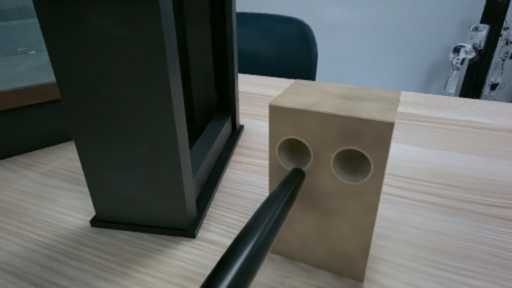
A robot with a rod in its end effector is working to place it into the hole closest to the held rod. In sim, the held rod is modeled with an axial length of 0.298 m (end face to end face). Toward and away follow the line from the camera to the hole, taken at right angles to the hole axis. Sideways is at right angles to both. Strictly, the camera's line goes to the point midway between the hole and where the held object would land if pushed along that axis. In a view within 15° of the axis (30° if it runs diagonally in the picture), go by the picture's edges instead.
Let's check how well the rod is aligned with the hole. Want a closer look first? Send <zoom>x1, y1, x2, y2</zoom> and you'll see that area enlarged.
<zoom>250, 120, 370, 240</zoom>
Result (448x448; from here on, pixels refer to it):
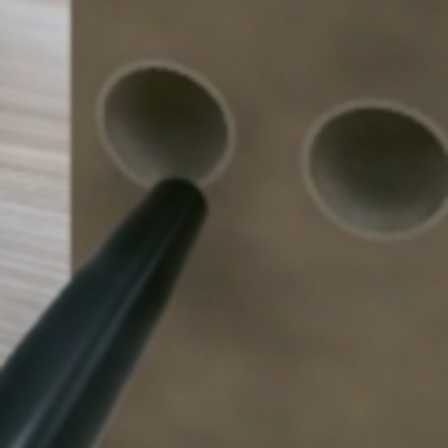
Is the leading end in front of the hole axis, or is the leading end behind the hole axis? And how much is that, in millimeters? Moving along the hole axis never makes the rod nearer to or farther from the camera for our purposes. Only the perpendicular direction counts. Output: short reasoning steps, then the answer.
Leading end at x=183, y=198, hole at x=163, y=128
Gap along the axis ≈ 6.3 mm
Pushed straight in, it lands at x=199, y=171
Its miss has a component of 16.1 px away from the viewer
Scale that way ≈ 6.92 px/mm
Offset = 16.1 / 6.92 = 2.3 mm
Answer: Behind, 2.3 mm
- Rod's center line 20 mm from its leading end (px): x=121, y=294
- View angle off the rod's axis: 36°
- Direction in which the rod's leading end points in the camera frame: [0.42, -0.42, 0.80]
